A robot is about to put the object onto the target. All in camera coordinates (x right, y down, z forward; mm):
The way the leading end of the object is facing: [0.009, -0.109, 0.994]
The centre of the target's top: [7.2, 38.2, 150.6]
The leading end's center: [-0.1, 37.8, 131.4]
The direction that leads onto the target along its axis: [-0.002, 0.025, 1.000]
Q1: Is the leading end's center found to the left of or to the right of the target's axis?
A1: Left

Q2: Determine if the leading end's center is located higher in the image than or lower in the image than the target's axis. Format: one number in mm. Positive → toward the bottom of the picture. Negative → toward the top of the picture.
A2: 0.1

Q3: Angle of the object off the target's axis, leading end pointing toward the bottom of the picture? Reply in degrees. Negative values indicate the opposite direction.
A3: -7.7

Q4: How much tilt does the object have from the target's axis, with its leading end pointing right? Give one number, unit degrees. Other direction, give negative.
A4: 0.6
